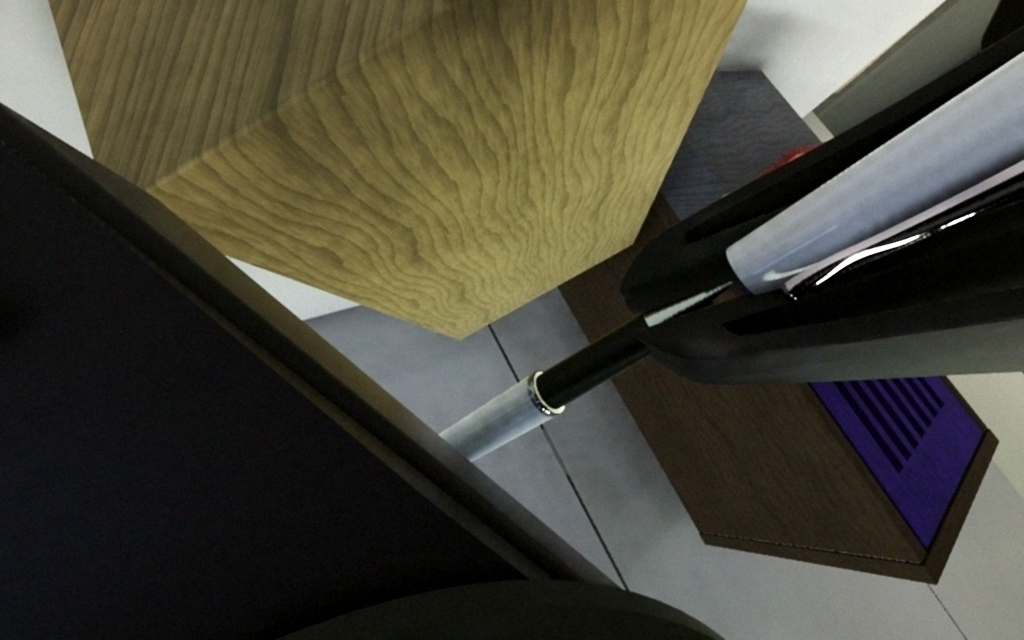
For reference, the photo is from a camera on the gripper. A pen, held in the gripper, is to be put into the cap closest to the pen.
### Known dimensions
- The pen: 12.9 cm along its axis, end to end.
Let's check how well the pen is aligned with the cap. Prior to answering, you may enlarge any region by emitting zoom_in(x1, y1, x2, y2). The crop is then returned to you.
zoom_in(580, 150, 830, 400)
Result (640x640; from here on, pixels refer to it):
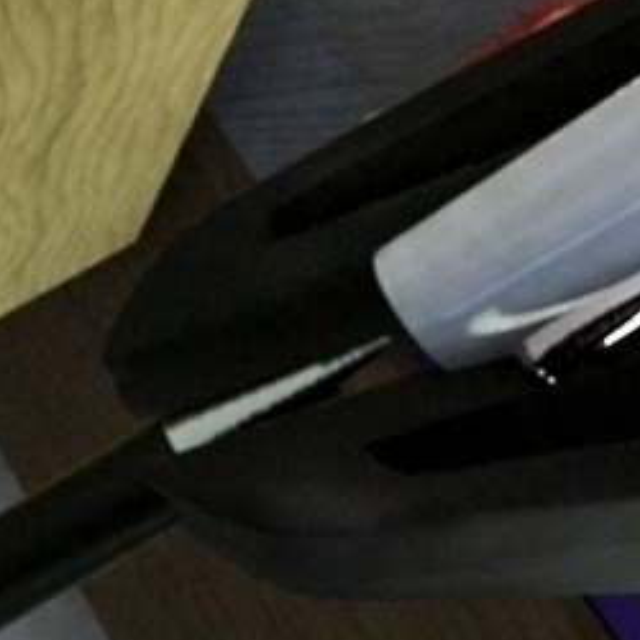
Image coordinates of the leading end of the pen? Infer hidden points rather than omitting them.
(392,338)
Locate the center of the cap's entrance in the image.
(430,315)
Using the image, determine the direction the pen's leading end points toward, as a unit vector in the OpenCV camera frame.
[0.69, -0.53, -0.49]
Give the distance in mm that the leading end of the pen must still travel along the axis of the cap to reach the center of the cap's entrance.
2 mm
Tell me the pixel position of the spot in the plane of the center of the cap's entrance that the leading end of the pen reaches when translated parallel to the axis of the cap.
(427,317)
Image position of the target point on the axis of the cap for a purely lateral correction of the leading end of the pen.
(395,335)
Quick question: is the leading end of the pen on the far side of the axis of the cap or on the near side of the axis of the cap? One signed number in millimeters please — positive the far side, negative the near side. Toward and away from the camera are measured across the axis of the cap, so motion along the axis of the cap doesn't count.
-1
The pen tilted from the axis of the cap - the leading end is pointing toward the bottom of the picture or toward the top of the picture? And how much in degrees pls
0 degrees
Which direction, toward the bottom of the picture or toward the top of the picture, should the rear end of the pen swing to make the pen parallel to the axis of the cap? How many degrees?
0 degrees
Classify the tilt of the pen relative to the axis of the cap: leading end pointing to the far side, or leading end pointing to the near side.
far side
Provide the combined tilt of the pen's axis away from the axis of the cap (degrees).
16 degrees
